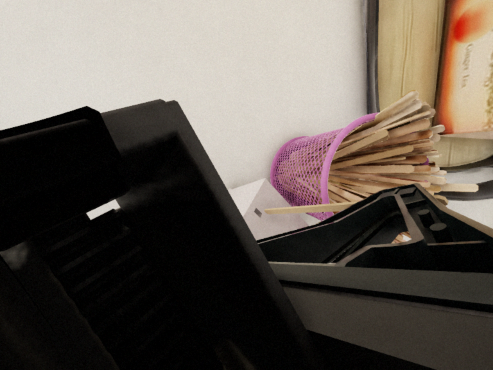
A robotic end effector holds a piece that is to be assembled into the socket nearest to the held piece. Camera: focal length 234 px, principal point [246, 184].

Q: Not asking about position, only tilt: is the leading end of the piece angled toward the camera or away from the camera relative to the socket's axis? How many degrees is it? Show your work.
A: Leading end at [265, 211]
50 mm back along its center line: [314, 208]
If it were straight, that would be at [324, 201]
The difference has a component of 10.0 px toward the camera
At about 1.08 px/mm, that's 10.0 / 1.08 = 9.3 mm
Its tail end leans asin(9.3 / 50) = 11° that way, so its leading end points away from the camera
=> away, 11 degrees
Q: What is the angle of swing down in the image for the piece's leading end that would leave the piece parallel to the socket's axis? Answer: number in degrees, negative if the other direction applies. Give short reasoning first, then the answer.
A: Leading end at [265, 211]
50 mm back along its center line: [314, 208]
If it were straight, that would be at [324, 201]
The difference has a component of 5.3 px down in the image
At about 1.83 px/mm, that's 5.3 / 1.83 = 2.9 mm
Its tail end leans asin(2.9 / 50) = 3° that way, so its leading end points up in the image
=> +3
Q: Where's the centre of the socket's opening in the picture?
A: [258, 212]
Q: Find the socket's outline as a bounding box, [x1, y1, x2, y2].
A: [253, 207, 262, 217]
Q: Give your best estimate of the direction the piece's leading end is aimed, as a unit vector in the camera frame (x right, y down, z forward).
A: [-0.46, 0.13, 0.88]
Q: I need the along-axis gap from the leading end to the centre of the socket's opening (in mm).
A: 5.6 mm
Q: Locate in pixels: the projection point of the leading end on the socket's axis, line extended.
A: [263, 211]
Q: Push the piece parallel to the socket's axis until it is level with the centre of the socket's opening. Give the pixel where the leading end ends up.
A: [260, 212]
